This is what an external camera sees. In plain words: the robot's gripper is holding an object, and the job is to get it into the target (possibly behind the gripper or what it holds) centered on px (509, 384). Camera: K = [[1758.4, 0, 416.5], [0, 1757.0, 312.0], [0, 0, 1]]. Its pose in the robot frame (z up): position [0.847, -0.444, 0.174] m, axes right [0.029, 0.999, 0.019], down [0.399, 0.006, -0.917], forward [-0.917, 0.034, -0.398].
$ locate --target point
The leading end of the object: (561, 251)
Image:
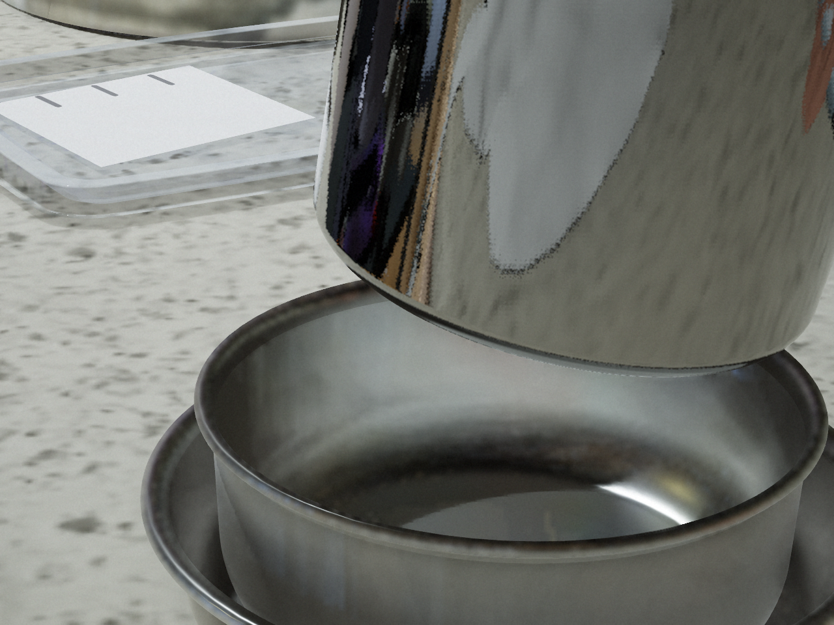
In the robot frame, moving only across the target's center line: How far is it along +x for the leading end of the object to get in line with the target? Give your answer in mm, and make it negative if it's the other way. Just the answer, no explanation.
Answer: 6.4
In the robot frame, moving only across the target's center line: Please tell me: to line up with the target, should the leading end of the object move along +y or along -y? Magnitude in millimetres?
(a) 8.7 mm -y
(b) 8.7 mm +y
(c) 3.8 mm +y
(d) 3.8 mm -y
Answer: a
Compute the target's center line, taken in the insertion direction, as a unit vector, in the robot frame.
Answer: [0.00, 0.00, -1.00]
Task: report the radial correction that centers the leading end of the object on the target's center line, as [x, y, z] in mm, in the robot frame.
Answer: [6.4, -8.7, 0.0]
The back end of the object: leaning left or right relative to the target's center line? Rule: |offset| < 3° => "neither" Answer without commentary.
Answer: right
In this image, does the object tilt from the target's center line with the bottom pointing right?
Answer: no
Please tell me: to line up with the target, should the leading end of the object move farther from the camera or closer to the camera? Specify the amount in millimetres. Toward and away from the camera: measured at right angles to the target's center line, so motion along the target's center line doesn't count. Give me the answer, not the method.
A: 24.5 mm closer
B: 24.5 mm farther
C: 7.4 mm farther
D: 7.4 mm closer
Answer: D
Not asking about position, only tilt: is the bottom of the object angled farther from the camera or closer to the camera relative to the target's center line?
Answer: farther
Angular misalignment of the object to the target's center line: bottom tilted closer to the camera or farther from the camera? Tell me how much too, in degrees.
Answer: farther, 4°
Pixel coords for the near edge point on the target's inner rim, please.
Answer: (497, 538)
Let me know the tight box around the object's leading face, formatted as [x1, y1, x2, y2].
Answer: [315, 147, 805, 383]
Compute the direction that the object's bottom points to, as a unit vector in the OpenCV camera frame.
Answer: [-0.19, 0.87, 0.46]
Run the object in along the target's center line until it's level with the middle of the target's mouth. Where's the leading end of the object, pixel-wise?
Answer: (554, 369)
